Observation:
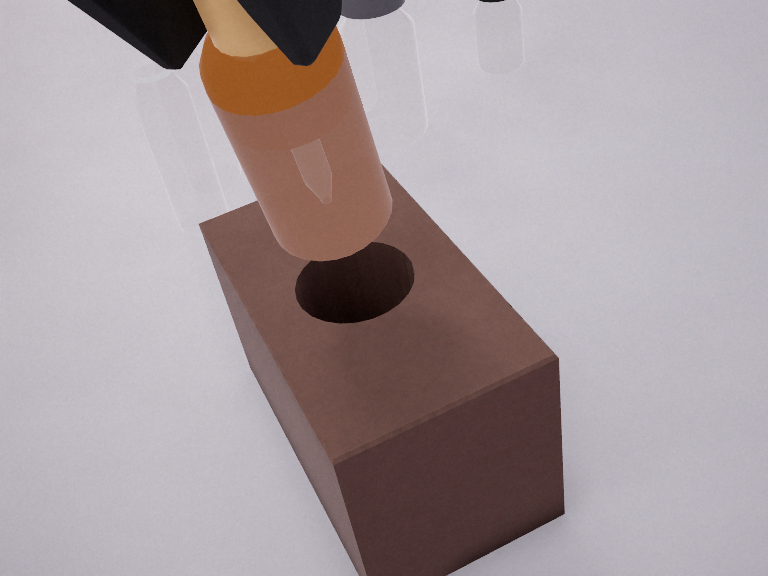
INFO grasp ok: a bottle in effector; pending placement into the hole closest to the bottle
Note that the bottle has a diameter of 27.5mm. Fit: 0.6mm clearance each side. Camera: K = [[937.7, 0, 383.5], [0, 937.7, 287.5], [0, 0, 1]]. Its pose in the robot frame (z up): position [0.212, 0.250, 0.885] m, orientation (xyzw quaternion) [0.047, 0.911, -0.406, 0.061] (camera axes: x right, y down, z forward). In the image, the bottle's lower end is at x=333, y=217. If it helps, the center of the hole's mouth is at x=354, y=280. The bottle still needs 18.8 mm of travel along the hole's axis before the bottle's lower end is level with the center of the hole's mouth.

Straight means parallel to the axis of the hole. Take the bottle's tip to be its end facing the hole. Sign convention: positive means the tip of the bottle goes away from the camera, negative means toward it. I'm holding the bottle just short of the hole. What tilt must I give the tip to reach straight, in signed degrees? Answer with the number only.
-8
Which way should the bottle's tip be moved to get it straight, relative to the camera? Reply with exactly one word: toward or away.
toward
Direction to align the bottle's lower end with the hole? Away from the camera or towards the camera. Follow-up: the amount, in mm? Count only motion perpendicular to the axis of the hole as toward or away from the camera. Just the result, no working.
Towards, 1.1 mm
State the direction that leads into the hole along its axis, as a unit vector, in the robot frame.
[0.00, 0.00, -1.00]
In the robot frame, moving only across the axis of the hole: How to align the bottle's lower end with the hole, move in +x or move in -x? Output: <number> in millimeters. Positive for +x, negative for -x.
-1.5
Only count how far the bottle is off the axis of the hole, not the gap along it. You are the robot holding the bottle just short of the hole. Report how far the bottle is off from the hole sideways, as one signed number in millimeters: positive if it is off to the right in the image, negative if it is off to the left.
-1.3 mm
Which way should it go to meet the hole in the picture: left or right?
Right
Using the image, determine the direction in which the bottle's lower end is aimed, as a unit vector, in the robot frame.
[-0.08, -0.16, -0.98]
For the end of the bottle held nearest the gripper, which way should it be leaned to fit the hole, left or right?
right
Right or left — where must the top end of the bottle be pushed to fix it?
It must be pushed to the right.
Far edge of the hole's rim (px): x=345, y=243
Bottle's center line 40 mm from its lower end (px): x=279, y=79
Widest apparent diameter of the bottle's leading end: 123 px
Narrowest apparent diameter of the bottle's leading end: 87 px
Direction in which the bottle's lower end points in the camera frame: [0.22, 0.61, 0.76]
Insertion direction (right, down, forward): [0.15, 0.73, 0.66]
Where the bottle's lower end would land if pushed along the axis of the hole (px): x=348, y=278
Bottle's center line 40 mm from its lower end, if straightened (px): x=296, y=57
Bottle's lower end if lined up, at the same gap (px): x=340, y=218
